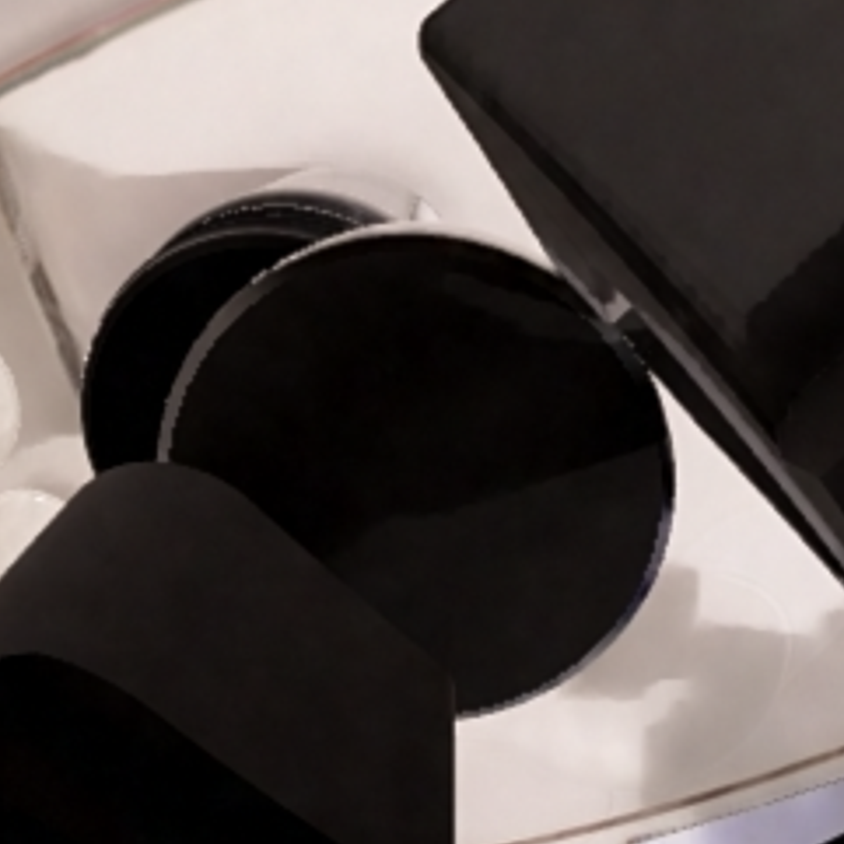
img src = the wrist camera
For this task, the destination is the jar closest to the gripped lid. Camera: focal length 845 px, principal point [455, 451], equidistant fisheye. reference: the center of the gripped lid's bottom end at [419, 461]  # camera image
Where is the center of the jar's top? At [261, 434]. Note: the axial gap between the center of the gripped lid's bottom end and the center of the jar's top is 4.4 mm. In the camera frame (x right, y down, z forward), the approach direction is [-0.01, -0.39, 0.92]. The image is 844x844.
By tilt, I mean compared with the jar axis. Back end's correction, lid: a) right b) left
a
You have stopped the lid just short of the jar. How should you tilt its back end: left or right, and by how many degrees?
Right, 4°
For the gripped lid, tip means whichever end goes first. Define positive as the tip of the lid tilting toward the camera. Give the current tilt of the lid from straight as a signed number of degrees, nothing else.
-3
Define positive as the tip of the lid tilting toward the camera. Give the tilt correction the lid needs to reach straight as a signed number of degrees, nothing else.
3
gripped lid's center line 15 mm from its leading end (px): [410, 503]
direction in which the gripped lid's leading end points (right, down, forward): [0.03, -0.33, 0.94]
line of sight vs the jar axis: 25 degrees
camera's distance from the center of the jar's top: 12.2 cm
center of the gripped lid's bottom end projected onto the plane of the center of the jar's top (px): [420, 449]
